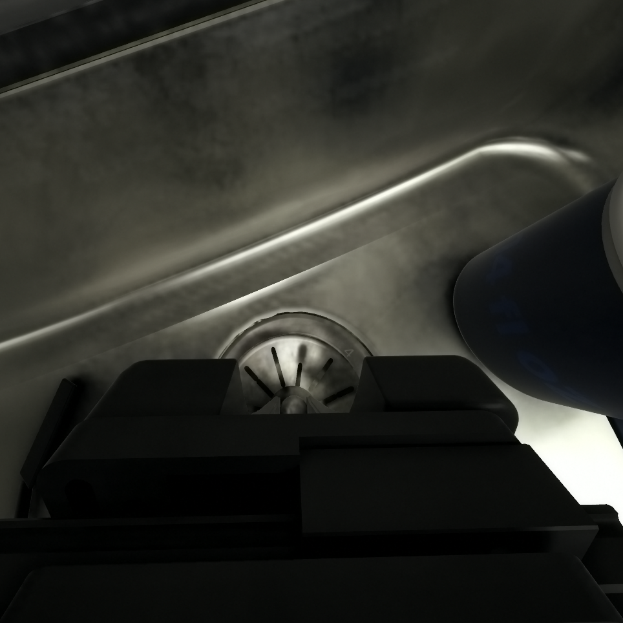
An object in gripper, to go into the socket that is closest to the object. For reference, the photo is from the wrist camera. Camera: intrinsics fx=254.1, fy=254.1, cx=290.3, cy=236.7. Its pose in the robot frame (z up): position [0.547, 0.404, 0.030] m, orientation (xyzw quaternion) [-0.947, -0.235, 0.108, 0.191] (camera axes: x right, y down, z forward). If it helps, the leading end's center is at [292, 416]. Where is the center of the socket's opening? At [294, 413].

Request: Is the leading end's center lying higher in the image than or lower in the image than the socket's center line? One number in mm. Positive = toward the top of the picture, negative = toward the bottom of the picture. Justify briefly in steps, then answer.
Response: Leading end at [292, 416], socket at [294, 413]
Gap along the axis ≈ 6.0 mm
Pushed straight in, it lands at [293, 414]
Its miss has a component of 0.5 px toward the bottom of the picture
Scale that way ≈ 2.02 px/mm
Offset = 0.5 / 2.02 = 0.2 mm
So: -0.2
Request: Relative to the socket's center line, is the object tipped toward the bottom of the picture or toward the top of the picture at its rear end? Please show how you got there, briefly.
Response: Leading end at [292, 416]
10 mm back along its center line: [293, 415]
If it were straight, that would be at [290, 420]
The difference has a component of 5.1 px toward the top of the picture
At about 2.24 px/mm, that's 5.1 / 2.24 = 2.3 mm
Its rear end leans asin(2.3 / 10) = 13° that way, so its leading end points toward the bottom of the picture
So: Up
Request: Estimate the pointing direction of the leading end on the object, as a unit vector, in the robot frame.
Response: [-0.01, -0.27, -0.96]
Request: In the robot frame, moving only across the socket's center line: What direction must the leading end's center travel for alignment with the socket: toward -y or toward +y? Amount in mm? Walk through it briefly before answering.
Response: Move to the right ≈ 0.5 mm, along [0.87, 0.49, 0.00]
Move toward the bottom of the picture ≈ -0.3 mm, along [0.49, -0.87, 0.00]
y: 0.5 × 0.49 + -0.3 × -0.87 = 0.5 mm
So: +y, 0.5 mm
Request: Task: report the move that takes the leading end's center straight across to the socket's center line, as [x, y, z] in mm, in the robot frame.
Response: [0.3, 0.5, 0.0]
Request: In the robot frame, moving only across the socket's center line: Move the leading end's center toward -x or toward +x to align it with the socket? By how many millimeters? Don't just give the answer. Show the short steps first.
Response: Move to the right ≈ 0.5 mm, along [0.87, 0.49, 0.00]
Move toward the bottom of the picture ≈ -0.3 mm, along [0.49, -0.87, 0.00]
x: 0.5 × 0.87 + -0.3 × 0.49 = 0.3 mm
So: +x, 0.3 mm
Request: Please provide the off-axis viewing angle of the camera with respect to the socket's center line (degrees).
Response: 12°
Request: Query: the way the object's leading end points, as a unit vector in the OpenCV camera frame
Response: [-0.03, 0.61, 0.79]
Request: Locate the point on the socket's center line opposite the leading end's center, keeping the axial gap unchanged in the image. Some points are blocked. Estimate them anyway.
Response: [293, 415]
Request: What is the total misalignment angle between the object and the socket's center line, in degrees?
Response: 16°
